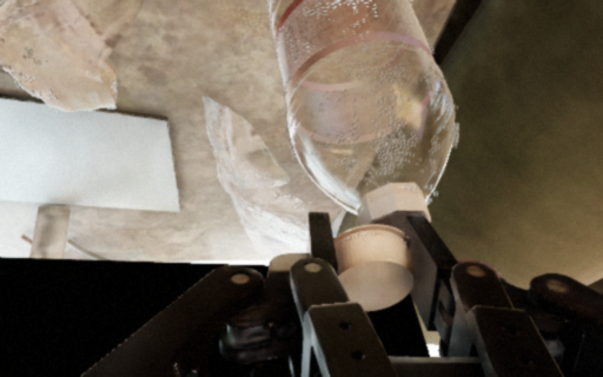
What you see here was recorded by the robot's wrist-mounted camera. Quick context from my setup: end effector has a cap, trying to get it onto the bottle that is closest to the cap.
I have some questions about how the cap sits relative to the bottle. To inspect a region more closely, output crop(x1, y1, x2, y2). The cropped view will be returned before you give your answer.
crop(260, 117, 520, 377)
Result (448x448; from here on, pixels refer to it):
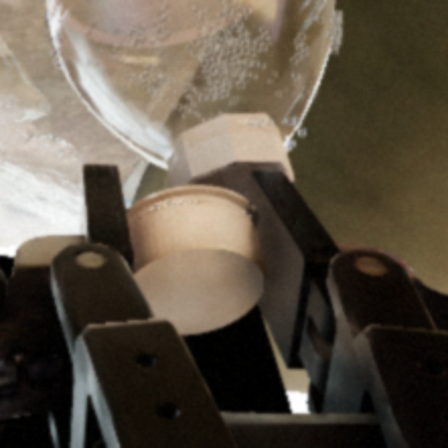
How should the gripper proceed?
Tilt the cap's rear end 16° away from the camera, pivoting on its leading end. Shift the cap 12.2 mm right and 5.4 mm away from the camera. Then slide it straight on.
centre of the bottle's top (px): (234, 190)
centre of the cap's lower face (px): (183, 236)
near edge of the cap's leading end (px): (168, 186)
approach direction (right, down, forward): [-0.14, -0.84, 0.53]
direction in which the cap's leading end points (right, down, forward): [-0.08, -0.67, 0.74]
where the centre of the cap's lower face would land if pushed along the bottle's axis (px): (173, 192)
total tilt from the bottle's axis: 16°
